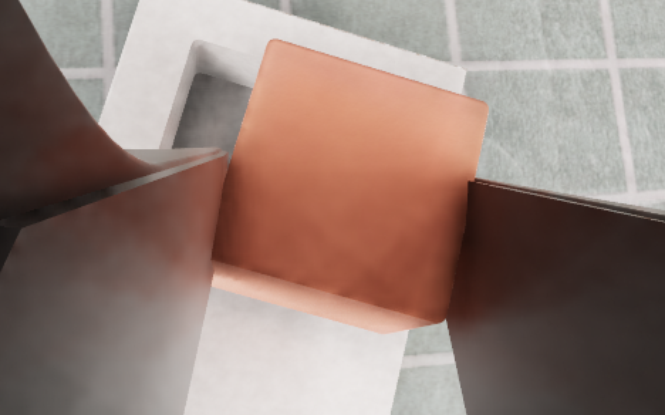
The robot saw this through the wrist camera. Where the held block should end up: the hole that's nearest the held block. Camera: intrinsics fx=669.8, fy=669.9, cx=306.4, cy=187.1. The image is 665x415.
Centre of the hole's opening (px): (258, 149)
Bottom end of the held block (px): (320, 222)
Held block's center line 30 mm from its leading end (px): (349, 185)
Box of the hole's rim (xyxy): [138, 37, 369, 265]
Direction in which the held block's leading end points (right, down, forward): [-0.12, 0.24, 0.96]
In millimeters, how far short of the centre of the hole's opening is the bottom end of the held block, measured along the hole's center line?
Hard to tell from nearly end-on: roughly 0 to 11 mm. A side view would help.
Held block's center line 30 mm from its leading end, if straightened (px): (353, 199)
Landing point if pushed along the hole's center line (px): (319, 223)
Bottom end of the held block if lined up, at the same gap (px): (259, 147)
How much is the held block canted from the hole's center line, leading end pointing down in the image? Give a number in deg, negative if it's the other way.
4
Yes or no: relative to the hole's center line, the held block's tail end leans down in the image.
No
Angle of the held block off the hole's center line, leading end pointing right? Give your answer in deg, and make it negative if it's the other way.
1
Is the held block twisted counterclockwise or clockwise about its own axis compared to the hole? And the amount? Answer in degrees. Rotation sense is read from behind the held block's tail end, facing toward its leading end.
Clockwise, 1°
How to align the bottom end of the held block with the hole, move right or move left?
Left
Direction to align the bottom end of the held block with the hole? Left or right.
Left
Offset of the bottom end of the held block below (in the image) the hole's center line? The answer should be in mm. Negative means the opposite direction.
14.4
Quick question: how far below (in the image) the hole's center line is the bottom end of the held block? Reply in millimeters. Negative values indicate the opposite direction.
14.4
